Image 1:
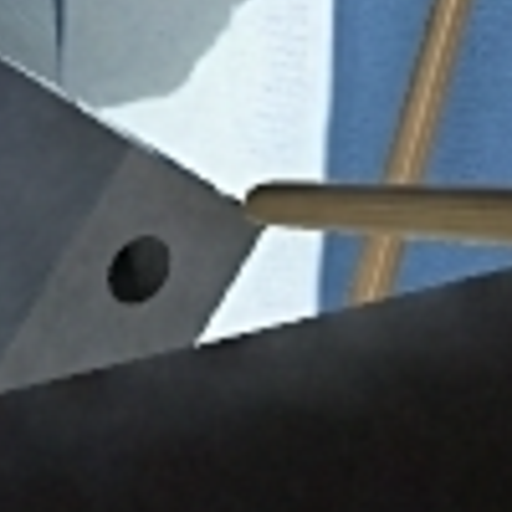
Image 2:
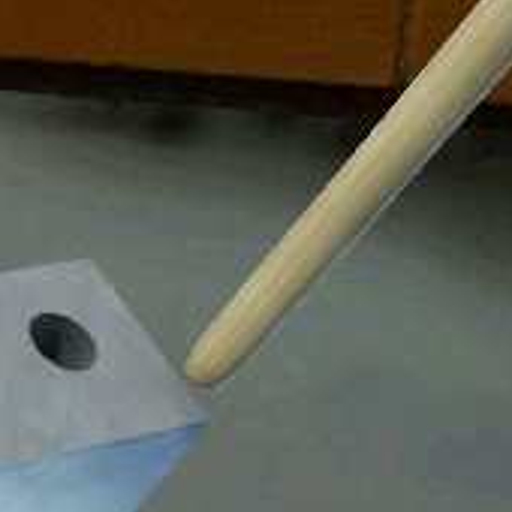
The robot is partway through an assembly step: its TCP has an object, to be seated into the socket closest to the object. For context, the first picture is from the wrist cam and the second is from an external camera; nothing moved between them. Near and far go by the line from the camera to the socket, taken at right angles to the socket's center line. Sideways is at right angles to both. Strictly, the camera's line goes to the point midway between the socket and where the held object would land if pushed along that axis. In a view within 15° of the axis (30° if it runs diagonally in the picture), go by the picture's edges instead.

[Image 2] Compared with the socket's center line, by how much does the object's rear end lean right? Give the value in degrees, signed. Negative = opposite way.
1

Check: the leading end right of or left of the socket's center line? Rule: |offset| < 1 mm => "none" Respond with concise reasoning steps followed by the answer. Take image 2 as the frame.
Leading end at [196, 382], socket at [63, 341]
Gap along the axis ≈ 0.5 mm
Pushed straight in, it lands at [193, 386]
Its miss has a component of 129.4 px right
Scale that way ≈ 13.24 px/mm
Offset = 129.4 / 13.24 = 9.8 mm
So: right

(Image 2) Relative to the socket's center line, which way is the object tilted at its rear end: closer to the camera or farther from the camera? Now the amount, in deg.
farther, 17 degrees
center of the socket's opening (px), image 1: [139, 270]
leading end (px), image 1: [253, 202]
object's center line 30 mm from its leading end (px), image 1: [476, 214]
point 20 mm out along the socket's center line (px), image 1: [269, 360]
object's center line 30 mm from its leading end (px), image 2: [457, 78]
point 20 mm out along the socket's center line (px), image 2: [198, 162]
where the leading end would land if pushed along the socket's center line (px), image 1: [250, 200]

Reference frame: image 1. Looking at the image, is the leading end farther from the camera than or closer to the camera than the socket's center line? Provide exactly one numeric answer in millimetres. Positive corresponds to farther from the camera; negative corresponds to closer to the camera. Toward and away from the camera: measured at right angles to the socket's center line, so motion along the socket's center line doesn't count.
5.8

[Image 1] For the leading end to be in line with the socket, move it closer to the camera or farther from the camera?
closer
